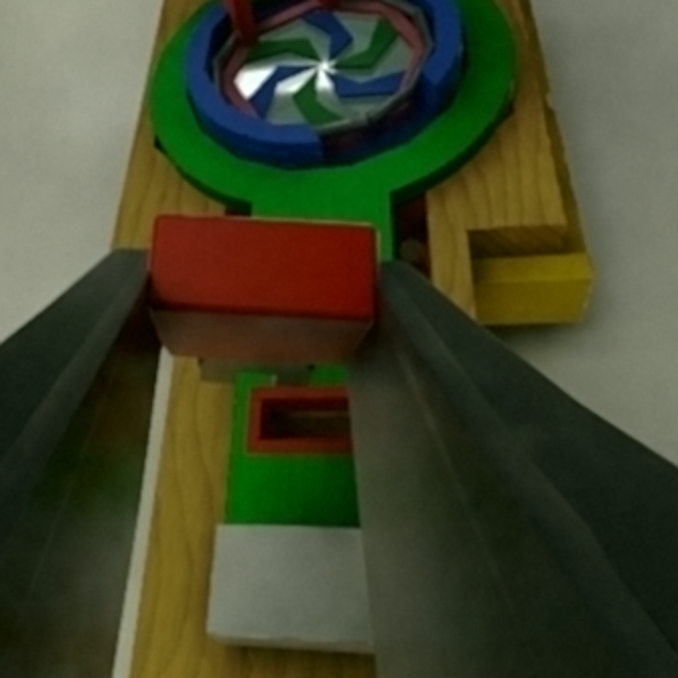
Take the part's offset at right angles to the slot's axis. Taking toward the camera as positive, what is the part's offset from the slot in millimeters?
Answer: -5.5 mm
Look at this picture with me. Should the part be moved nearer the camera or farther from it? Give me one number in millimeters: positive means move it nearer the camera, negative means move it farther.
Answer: +5.5 mm
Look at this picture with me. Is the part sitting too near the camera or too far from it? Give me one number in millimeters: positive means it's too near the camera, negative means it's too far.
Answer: -5.5 mm
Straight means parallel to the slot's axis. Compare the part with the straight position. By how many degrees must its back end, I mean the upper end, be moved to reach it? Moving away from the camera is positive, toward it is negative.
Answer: +18°
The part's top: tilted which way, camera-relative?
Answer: Toward the camera.
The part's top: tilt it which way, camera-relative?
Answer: Away from the camera.
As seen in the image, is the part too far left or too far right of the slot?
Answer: Too far left
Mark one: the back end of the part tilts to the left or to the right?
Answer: right
